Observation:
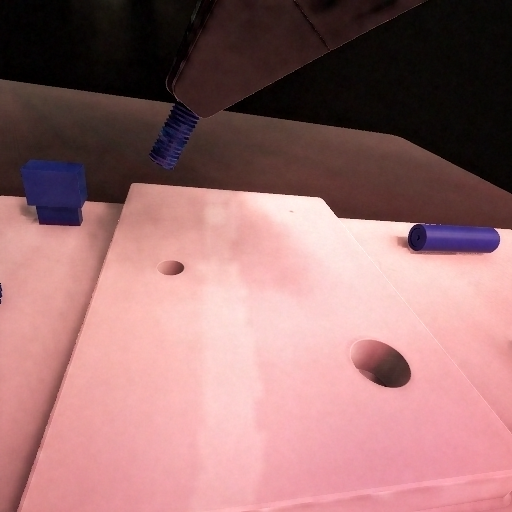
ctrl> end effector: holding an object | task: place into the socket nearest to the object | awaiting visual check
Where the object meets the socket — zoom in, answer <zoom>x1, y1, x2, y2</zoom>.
<zoom>50, 90, 300, 340</zoom>
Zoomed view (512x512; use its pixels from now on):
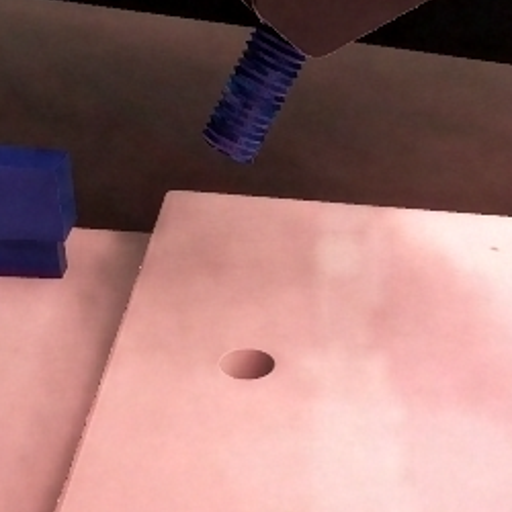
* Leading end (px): (227,148)
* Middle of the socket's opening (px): (247,363)
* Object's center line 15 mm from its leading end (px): (271,55)
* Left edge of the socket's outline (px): (219,362)
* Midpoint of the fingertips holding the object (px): (278,33)
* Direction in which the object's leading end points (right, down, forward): [-0.52, 0.78, 0.35]
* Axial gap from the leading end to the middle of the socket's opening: 35 mm
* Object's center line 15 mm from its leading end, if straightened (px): (227,41)
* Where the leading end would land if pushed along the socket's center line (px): (226,344)
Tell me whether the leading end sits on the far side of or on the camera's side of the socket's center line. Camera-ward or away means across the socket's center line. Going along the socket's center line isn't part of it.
Far side
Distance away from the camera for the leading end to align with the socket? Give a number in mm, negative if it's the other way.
-5
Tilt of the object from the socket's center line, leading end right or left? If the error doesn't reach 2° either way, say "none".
Left
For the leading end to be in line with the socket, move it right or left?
Right
